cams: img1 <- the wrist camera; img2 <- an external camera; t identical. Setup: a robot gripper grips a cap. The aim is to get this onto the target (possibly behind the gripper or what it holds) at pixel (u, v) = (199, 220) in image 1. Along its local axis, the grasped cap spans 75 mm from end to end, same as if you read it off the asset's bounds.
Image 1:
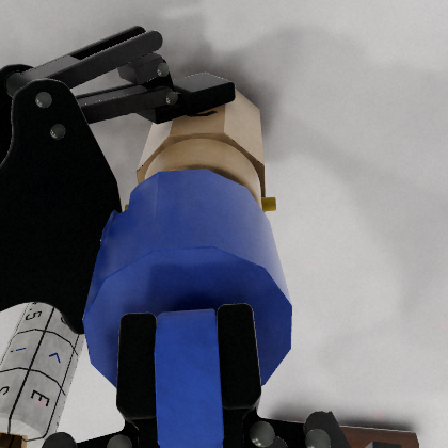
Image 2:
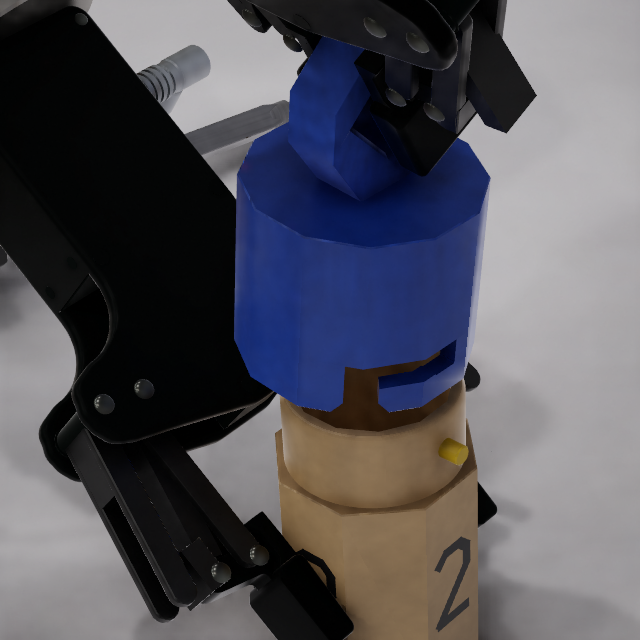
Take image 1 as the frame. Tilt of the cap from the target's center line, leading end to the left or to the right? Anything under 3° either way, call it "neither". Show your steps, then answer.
Leading end at [188, 244]
50 mm back along its center line: [190, 362]
If it were straight, that would be at [173, 369]
The difference has a component of 16.6 px to the right
At about 4.54 px/mm, that's 16.6 / 4.54 = 3.7 mm
Its rear end leans asin(3.7 / 50) = 4° that way, so its leading end points to the left
Final answer: left
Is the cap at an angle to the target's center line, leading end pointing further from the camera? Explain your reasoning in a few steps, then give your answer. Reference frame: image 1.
If it were straight, the cap would be seen about 34° from end-on
It's seen about 31° from end-on
Its rear end leans 34 - 31 = 3° nearer to the camera, so its leading end points further from the camera
Final answer: yes
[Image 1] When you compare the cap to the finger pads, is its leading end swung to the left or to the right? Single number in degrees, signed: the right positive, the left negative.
0
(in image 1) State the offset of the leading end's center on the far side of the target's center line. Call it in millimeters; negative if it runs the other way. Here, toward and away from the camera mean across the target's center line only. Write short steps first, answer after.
Image 1: leading end at [188, 244], target at [199, 220]
Image 2: leading end at [354, 341], target at [372, 381]
Let g be the gap along the axis, d the offset away from image 1's camera, and s the offset to the right in image 1
s ≈ -2.6 mm
In image 1 it looks 7.2 mm out along the axis: 0.52 g + 0.85 d + 0.01 s = 7.2
In image 2 it looks 8.5 mm out along the axis: 0.8 g - 0.37 d - 0.47 s = 8.5
Solving: g = 10.2 mm, d = 2.3 mm
Final answer: 2.3
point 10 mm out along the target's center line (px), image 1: [197, 238]
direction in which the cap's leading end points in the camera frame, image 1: [-0.07, -0.48, 0.87]
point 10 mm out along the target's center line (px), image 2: [370, 342]
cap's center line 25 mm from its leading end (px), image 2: [360, 241]
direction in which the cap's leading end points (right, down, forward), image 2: [-0.04, 0.80, 0.60]
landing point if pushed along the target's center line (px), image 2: [356, 380]
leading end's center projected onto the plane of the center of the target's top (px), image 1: [190, 226]
